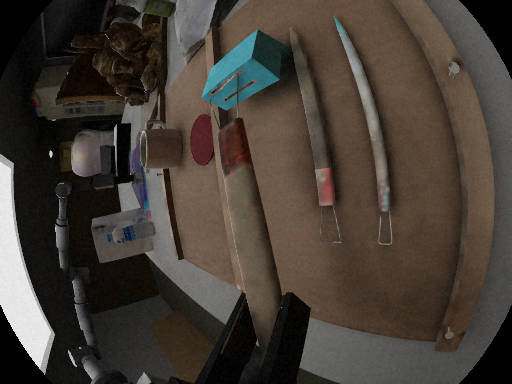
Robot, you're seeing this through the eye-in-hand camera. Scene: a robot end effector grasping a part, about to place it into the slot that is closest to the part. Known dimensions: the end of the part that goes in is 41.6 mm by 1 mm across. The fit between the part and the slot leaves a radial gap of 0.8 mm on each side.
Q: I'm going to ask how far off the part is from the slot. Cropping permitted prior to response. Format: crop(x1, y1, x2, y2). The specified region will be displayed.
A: crop(40, 60, 290, 310)
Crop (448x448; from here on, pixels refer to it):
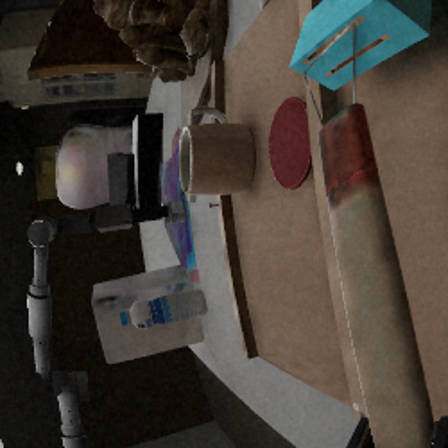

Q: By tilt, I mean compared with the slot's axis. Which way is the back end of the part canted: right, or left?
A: It's canted right.

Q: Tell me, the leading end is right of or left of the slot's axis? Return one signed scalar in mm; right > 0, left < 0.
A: -0.7

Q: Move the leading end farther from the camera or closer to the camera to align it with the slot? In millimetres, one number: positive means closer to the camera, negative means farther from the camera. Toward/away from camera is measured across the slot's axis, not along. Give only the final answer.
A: -3.2

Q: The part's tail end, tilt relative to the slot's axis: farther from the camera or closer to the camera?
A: closer

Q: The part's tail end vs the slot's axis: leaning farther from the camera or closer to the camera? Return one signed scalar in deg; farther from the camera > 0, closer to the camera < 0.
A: -10.6

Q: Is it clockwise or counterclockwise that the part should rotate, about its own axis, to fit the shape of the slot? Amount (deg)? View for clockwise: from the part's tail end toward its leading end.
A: 2.1° counterclockwise

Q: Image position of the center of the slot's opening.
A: (330, 41)

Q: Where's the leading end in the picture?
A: (327, 47)

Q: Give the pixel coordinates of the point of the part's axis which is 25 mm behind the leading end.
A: (333, 81)

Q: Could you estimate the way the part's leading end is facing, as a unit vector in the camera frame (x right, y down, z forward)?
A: [-0.21, -0.94, 0.27]

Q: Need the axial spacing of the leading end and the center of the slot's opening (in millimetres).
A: 7.1

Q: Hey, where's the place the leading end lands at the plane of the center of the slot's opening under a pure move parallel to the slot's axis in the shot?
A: (330, 37)

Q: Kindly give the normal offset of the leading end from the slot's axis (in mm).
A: 3.3
